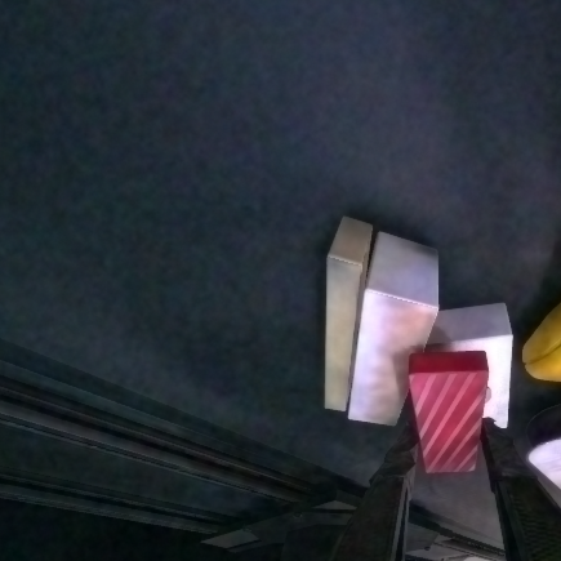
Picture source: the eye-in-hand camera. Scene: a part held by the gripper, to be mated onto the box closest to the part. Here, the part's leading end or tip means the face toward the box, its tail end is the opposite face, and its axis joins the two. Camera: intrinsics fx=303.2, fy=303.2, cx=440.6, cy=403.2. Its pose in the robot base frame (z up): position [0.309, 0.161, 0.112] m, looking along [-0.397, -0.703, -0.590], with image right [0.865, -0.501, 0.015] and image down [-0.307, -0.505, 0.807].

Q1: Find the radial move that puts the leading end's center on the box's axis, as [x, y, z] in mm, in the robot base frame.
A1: [5.3, -14.5, 0.0]
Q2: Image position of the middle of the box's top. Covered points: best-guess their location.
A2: (471, 396)
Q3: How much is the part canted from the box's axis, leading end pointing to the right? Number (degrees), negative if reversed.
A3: -1
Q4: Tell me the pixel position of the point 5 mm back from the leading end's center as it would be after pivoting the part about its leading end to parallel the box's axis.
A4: (449, 425)
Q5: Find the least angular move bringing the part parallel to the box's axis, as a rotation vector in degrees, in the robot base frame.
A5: [-1, 0, 0]
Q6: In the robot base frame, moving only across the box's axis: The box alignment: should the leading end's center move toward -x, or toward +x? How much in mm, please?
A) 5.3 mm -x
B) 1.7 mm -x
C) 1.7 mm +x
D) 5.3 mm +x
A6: D
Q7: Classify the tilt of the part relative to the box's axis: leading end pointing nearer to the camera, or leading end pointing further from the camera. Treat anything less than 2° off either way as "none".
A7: none
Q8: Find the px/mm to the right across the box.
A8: 2.1
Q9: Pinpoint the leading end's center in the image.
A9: (448, 415)
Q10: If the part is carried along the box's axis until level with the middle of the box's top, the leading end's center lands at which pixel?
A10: (447, 383)
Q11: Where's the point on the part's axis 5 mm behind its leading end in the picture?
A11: (449, 425)
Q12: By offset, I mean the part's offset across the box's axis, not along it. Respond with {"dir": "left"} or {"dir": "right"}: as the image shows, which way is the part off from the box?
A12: {"dir": "left"}
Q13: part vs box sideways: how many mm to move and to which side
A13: 10.9 mm, right
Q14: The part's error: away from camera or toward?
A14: Toward the camera.
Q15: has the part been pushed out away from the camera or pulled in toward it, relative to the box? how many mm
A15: pulled in toward the camera, 11.0 mm
